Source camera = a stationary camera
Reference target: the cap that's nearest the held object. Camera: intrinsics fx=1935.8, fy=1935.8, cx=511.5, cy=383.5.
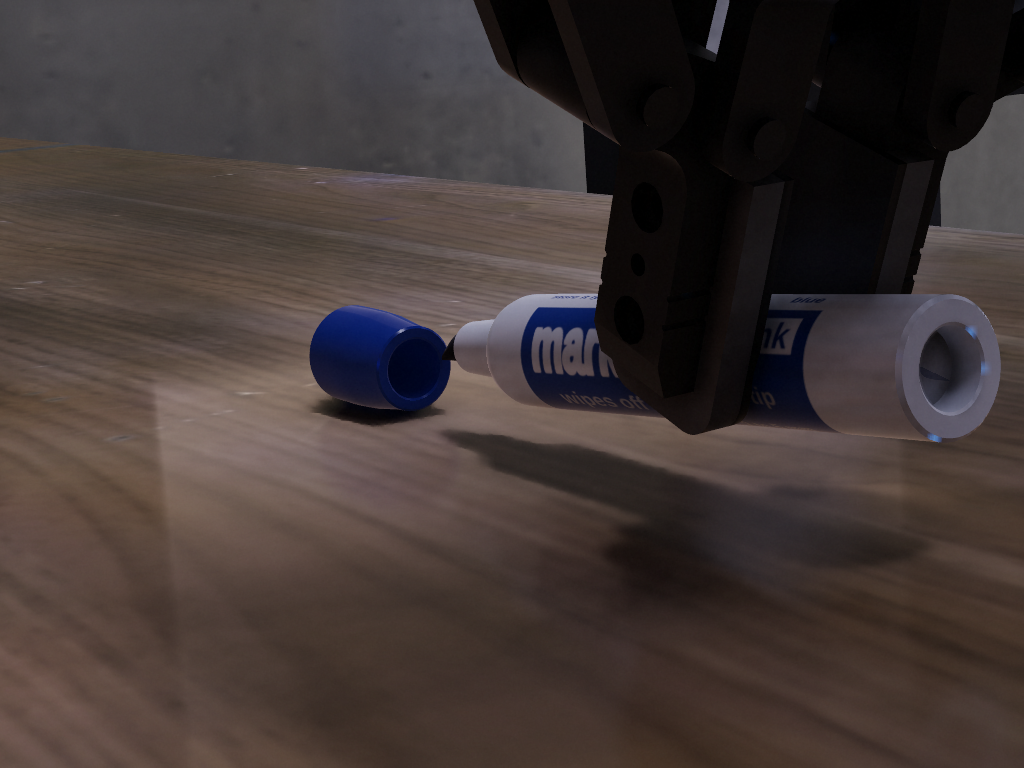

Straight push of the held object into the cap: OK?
Not yet. Swing the held object's tail end 5.3° toward the bottom of the picture, pivoting on its leading end. Shift the held object 4 mm toward the bottom of the picture. Then push it straight in.
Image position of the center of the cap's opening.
(414, 368)
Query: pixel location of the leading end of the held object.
(445, 351)
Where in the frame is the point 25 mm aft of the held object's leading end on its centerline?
(526, 354)
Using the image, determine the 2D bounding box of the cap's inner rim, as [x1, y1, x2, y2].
[389, 339, 440, 398]
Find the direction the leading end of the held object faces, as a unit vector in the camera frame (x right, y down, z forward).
[-0.55, -0.04, 0.83]
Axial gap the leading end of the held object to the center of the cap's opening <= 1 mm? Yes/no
No
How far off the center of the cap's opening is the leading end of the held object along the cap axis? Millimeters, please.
11 mm
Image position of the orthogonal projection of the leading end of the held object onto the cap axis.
(448, 377)
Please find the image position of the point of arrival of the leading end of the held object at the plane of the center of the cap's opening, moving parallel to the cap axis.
(412, 343)
